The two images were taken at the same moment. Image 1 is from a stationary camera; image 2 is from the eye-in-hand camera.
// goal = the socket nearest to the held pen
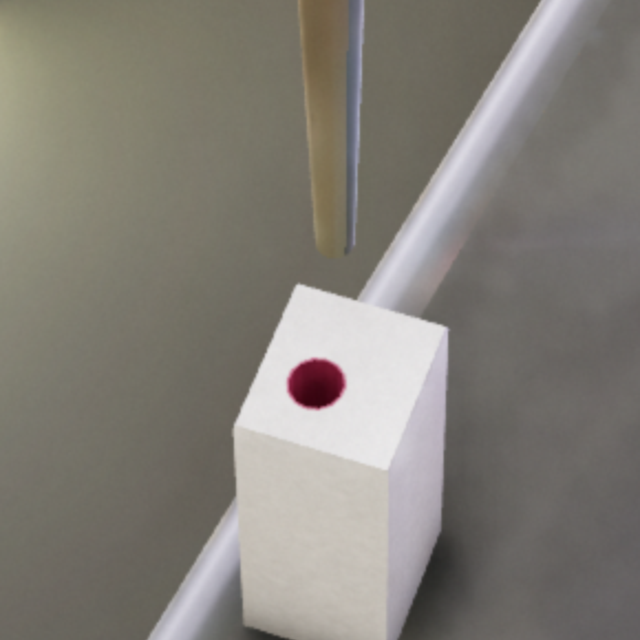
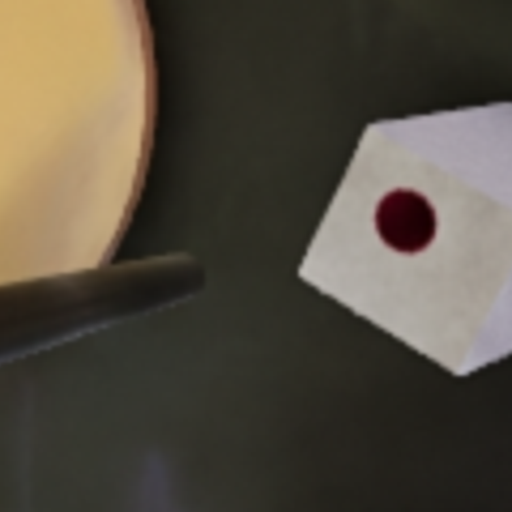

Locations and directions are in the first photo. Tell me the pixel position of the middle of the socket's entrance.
(316, 383)
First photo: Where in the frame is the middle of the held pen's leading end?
(335, 248)
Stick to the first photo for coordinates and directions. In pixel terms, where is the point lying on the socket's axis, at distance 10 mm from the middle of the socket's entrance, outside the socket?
(315, 331)
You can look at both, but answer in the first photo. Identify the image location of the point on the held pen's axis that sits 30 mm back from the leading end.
(331, 56)
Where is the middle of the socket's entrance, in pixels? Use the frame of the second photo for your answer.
(405, 221)
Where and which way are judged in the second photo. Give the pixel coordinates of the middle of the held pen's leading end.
(190, 274)
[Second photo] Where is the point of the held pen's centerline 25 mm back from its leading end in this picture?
(35, 314)
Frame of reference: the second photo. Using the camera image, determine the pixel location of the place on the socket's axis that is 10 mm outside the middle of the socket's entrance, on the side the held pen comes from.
(365, 232)
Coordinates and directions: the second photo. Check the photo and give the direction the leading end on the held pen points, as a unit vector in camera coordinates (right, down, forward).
[0.47, -0.07, 0.88]
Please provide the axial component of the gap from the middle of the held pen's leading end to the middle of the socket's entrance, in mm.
33.6 mm
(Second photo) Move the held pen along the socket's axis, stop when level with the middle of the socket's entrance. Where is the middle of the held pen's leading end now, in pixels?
(347, 232)
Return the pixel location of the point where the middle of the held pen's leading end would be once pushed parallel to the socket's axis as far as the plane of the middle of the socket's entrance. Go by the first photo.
(336, 431)
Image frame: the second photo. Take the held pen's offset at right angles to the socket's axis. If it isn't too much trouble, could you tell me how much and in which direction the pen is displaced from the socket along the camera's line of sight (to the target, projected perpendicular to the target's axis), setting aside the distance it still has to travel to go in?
6.4 mm away from the camera
